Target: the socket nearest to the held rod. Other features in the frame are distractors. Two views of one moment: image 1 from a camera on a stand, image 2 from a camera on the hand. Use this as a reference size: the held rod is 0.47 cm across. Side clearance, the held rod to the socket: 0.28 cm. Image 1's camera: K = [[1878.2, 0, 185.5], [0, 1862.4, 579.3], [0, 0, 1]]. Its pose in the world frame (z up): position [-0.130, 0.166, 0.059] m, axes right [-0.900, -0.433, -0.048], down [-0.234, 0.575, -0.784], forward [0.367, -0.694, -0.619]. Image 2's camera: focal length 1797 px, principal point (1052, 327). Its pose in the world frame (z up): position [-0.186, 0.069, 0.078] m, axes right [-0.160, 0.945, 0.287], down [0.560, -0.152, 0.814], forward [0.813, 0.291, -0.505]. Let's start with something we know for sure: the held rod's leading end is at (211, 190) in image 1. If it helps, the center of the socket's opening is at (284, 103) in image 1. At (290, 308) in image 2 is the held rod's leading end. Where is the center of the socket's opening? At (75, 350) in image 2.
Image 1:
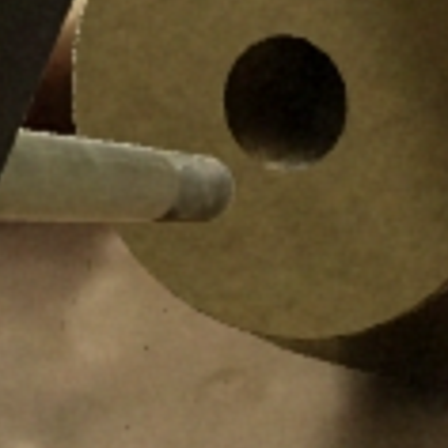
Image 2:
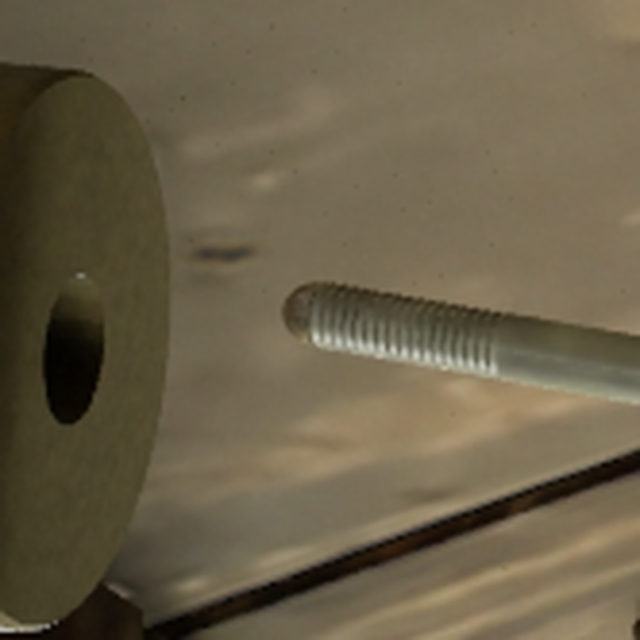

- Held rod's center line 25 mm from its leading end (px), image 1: (96, 181)
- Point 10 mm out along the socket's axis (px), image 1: (231, 121)
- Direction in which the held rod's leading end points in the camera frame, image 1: [0.28, -0.18, 0.94]
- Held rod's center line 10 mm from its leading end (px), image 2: (426, 332)
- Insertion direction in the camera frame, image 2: [-0.99, -0.07, -0.14]
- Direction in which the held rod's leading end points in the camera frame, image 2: [-0.98, -0.17, 0.08]
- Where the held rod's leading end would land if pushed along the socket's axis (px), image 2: (93, 294)
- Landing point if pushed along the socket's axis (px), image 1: (281, 162)
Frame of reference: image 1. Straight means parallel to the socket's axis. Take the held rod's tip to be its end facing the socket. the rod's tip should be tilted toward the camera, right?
yes
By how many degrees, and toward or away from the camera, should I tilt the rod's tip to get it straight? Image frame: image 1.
12 degrees, toward the camera.
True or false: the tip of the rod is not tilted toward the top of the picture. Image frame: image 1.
True
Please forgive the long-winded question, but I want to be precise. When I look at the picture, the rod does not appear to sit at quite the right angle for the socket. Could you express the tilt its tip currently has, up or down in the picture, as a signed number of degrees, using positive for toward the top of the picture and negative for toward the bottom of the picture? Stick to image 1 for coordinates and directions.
-7°
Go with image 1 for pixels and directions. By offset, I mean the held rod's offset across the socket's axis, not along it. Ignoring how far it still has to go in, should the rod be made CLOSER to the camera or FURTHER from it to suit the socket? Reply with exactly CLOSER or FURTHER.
CLOSER
